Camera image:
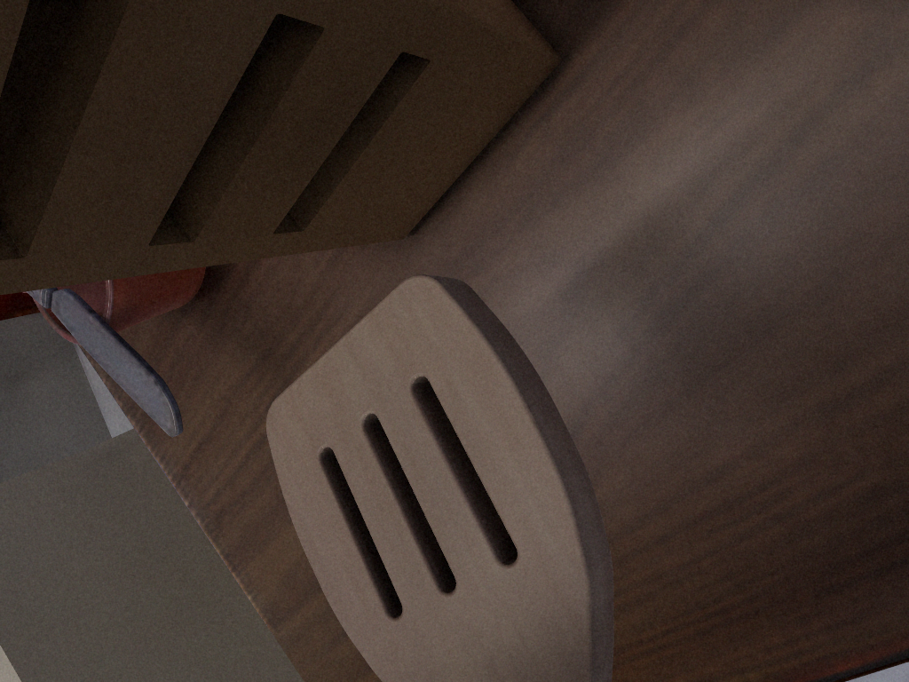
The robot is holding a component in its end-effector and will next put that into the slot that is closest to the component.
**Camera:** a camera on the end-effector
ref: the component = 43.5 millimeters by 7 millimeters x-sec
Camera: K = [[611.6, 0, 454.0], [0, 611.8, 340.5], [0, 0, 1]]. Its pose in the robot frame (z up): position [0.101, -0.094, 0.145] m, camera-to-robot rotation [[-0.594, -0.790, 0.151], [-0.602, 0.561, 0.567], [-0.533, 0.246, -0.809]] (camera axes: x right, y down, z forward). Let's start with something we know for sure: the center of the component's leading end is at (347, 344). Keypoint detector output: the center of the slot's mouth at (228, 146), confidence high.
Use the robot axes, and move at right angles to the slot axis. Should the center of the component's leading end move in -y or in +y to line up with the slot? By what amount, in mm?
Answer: -y, 1.5 mm
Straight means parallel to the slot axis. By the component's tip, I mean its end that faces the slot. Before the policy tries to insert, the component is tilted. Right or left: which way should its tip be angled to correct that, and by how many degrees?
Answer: Left, 9 degrees
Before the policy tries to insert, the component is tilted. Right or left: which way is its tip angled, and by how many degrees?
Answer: Right, 9 degrees
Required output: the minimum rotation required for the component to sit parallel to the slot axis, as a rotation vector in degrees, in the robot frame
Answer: [0, -12, 1]
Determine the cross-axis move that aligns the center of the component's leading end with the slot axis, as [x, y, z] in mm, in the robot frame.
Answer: [0.0, -1.5, -2.6]
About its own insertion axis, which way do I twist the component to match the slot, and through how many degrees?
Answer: Counterclockwise, through 3 degrees.
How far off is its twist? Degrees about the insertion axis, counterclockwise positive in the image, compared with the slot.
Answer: -3
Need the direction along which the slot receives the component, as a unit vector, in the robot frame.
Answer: [1.00, 0.00, 0.00]
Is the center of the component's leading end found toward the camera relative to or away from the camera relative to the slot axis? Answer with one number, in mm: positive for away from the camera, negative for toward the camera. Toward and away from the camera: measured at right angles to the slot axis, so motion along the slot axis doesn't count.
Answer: -0.9
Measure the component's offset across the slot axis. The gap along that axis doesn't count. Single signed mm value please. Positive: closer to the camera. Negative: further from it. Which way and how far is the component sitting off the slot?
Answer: 0.9
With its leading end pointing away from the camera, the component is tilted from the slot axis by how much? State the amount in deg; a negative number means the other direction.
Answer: 9
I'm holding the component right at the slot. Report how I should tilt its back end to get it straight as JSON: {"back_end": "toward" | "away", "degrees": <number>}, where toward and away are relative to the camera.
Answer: {"back_end": "away", "degrees": 9}
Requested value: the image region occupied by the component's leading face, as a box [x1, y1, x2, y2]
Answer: [261, 264, 446, 410]
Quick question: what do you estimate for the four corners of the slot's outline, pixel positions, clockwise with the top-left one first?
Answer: (277, 12), (325, 27), (194, 241), (147, 246)
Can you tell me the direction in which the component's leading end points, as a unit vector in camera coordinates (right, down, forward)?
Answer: [-0.46, -0.83, 0.31]
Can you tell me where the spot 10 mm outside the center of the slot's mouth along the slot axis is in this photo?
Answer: (264, 195)
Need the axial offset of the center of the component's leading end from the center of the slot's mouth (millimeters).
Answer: 36.7 mm
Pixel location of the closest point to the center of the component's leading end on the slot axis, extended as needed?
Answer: (365, 334)
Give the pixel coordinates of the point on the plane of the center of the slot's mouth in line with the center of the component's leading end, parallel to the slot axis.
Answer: (210, 153)
